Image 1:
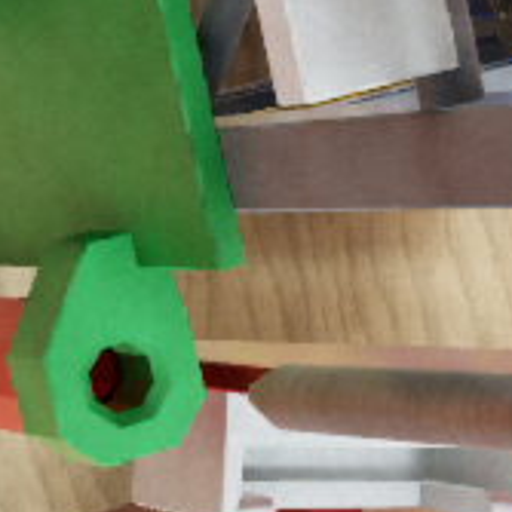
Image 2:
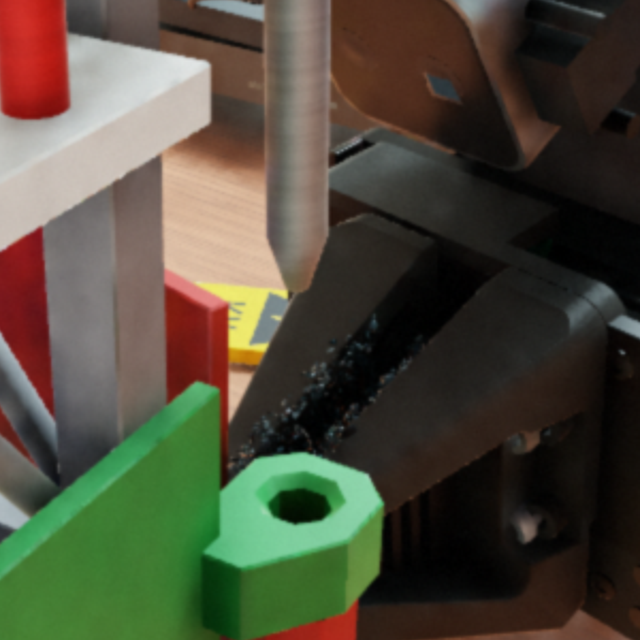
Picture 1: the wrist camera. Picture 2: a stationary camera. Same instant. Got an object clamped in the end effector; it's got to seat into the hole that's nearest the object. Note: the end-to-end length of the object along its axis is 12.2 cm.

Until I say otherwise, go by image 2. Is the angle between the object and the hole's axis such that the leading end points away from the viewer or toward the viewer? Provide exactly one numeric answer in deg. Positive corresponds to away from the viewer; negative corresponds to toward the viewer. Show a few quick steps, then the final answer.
Leading end at (296, 288)
20 mm back along its center line: (296, 99)
If it were straight, that would be at (302, 98)
The difference has a component of 0.5 px toward the viewer
At about 3.93 px/mm, that's 0.5 / 3.93 = 0.1 mm
Its rear end leans asin(0.1 / 20) = 0° that way
Answer: 0

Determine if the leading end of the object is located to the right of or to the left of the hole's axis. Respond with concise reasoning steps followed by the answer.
Leading end at (296, 288), hole at (299, 497)
Gap along the axis ≈ 24.7 mm
Pushed straight in, it lands at (290, 490)
Its miss has a component of 9.2 px to the left
Scale that way ≈ 9.3 px/mm
Offset = 9.2 / 9.3 = 1.0 mm
Answer: Left

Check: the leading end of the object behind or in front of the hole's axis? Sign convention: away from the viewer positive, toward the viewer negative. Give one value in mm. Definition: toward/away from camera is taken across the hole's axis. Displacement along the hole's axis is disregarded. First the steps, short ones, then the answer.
Image 2: leading end at (296, 288), hole at (299, 497)
Image 1: leading end at (257, 394), hole at (126, 378)
Let g be the gap along the axis, d the offset away from image 2's camera, and s the offset to the right in image 2
s ≈ -1.0 mm
In image 2 it looks 20.8 mm out along the axis: 0.81 g + 0.58 d = 20.8
In image 1 it looks 0.0 mm across the axis (down is positive): 0.64 d + 0.77 s = 0.0
Solving: g = 24.8 mm, d = 1.2 mm
Answer: 1.2

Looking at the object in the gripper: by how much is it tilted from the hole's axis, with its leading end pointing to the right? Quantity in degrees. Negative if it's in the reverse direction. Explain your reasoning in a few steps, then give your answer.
Leading end at (296, 288)
20 mm back along its center line: (296, 99)
If it were straight, that would be at (302, 98)
The difference has a component of 5.7 px to the left
At about 10.79 px/mm, that's 5.7 / 10.79 = 0.5 mm
Its rear end leans asin(0.5 / 20) = 1° that way, so its leading end points to the right
Answer: 1
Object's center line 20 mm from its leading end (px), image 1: (372, 402)
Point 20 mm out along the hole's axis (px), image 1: (218, 389)
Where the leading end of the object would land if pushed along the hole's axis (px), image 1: (141, 380)

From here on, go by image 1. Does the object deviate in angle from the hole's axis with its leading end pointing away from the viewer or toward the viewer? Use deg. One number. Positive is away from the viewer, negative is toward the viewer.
-1

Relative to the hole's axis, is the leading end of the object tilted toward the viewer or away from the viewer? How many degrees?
1 degree toward
